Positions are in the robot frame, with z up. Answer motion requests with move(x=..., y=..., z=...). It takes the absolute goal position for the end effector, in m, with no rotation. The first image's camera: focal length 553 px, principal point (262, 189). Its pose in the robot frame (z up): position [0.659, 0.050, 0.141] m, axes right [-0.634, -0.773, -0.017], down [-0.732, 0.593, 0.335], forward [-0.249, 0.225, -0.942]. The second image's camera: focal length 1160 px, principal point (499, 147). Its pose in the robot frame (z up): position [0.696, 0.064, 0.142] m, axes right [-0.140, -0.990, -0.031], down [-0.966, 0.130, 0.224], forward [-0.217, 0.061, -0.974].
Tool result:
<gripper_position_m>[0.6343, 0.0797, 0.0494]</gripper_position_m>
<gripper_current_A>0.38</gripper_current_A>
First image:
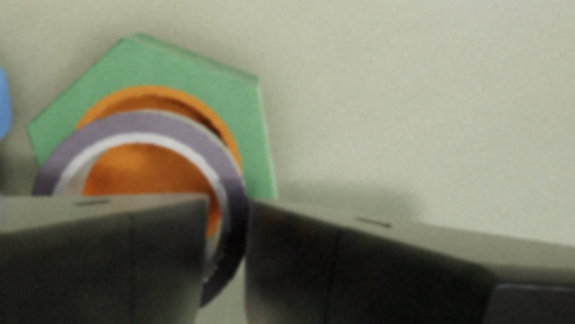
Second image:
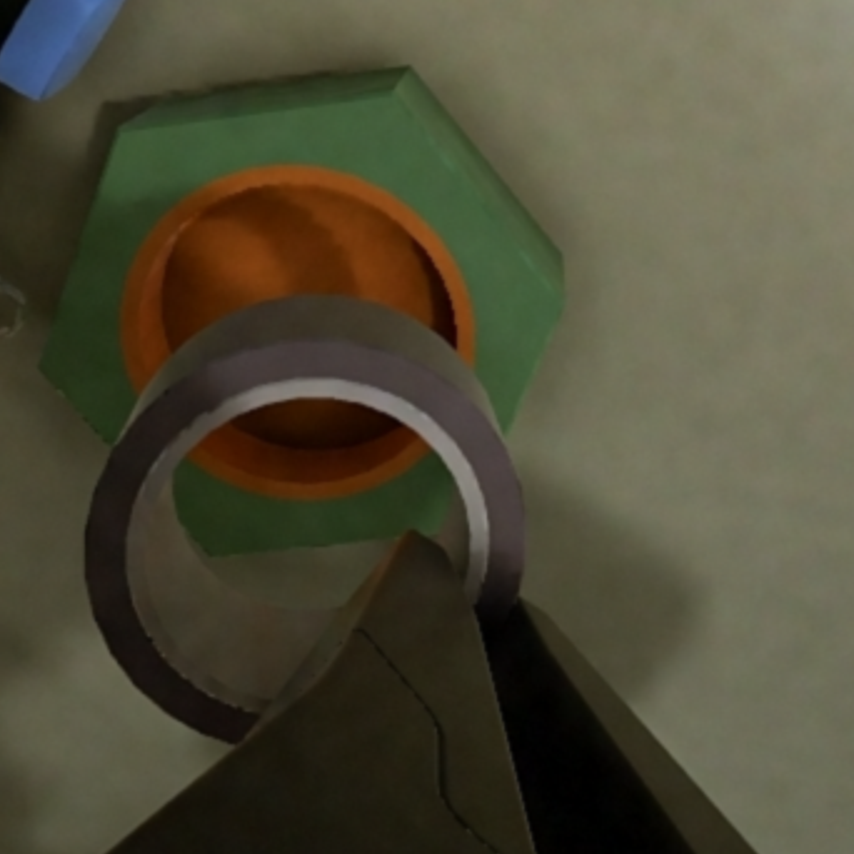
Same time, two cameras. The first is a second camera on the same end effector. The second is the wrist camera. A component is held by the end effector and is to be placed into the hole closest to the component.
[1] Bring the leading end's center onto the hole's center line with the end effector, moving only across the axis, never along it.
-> move(x=0.6346, y=0.0891, z=0.0494)
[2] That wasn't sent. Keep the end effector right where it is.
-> move(x=0.6343, y=0.0797, z=0.0494)
